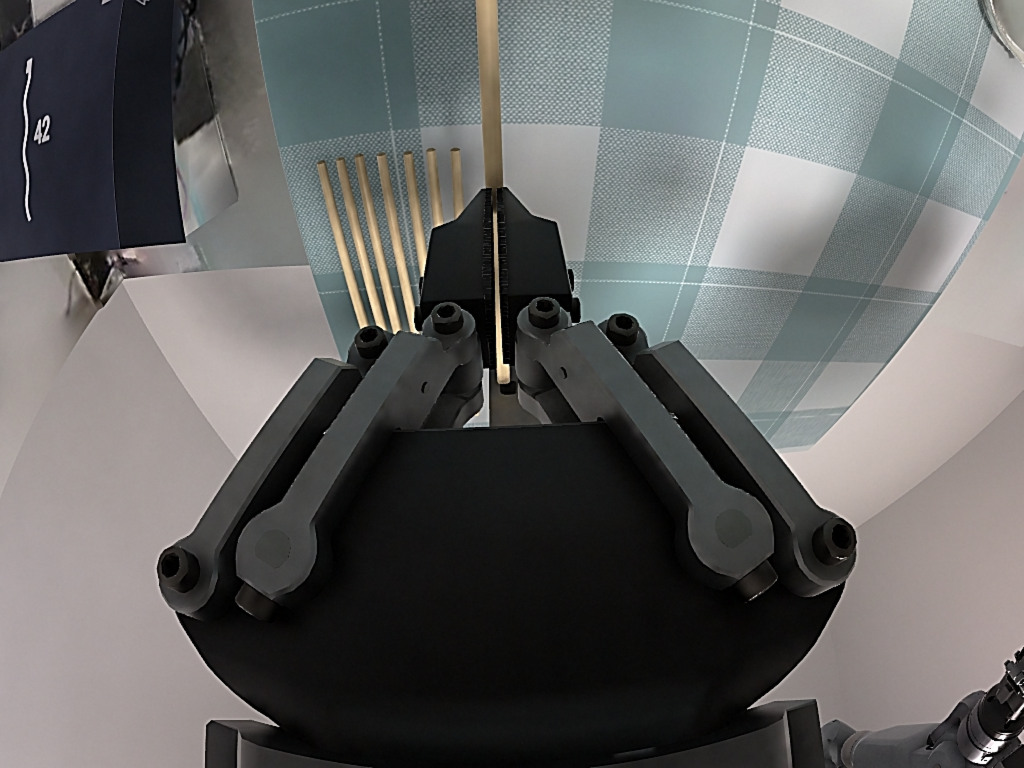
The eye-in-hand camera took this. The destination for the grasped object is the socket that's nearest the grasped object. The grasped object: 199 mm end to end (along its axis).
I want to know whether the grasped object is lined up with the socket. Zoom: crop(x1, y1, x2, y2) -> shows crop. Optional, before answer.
crop(450, 320, 550, 420)
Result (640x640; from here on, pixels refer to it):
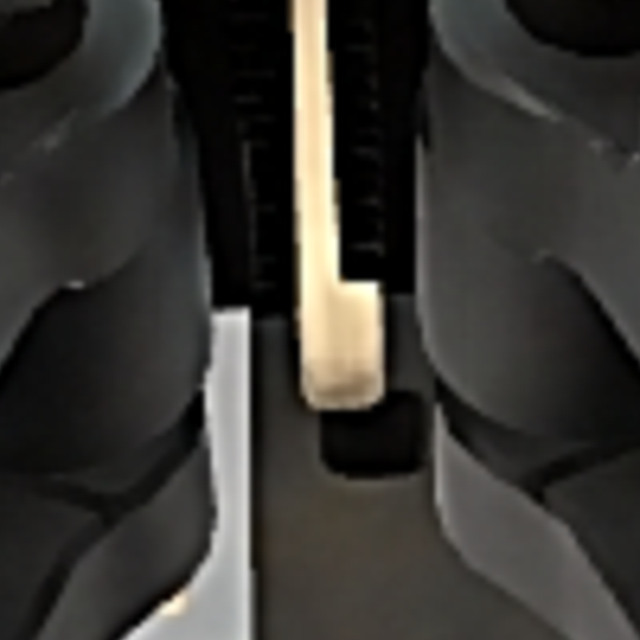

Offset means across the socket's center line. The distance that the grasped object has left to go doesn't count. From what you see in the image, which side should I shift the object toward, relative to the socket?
The right

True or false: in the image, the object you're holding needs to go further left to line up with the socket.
False
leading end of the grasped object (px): [343, 380]
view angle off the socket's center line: 38 degrees

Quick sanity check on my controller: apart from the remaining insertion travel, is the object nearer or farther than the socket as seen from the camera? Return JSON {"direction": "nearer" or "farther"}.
{"direction": "farther"}
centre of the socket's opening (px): [375, 432]
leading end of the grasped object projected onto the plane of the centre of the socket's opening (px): [343, 396]
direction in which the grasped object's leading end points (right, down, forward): [0.01, 0.57, 0.82]
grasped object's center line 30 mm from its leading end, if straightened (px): [338, 83]

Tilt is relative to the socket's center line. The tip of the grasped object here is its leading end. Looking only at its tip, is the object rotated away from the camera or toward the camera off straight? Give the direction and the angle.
Away from the camera, 3°
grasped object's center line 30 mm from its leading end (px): [329, 104]
